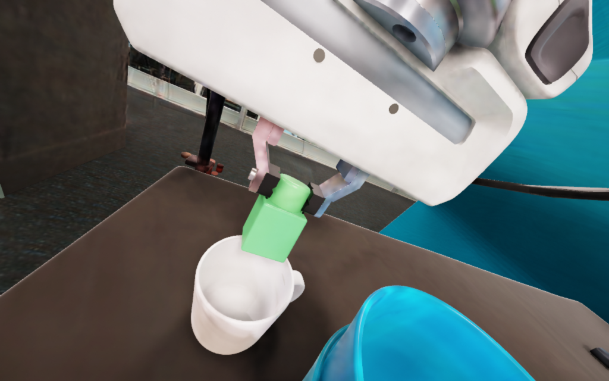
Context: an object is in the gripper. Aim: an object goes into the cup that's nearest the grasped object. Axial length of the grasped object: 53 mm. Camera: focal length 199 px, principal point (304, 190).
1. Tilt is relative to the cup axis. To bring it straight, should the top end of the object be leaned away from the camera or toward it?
Lean it 16 degrees toward the camera.

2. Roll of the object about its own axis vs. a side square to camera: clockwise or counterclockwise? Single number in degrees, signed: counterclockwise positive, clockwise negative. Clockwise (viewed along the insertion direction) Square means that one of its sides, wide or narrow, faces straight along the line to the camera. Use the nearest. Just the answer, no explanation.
17

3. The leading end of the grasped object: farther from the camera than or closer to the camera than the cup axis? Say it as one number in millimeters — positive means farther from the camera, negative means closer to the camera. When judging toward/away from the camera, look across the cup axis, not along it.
21

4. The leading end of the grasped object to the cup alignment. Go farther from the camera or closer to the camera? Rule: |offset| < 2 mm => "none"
Closer

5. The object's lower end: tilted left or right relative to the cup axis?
Left

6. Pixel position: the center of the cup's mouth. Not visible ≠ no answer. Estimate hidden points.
(250, 271)

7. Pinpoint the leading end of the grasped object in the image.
(262, 244)

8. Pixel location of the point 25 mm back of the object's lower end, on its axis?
(277, 215)

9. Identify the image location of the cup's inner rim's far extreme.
(264, 241)

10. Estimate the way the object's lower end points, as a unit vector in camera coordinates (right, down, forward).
[-0.47, 0.87, 0.16]

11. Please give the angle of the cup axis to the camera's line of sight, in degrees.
39

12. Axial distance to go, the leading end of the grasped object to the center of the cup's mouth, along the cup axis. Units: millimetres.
5 mm

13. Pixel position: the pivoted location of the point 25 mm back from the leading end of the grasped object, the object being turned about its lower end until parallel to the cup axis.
(273, 218)

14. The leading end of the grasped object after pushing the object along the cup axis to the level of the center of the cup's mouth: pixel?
(259, 249)
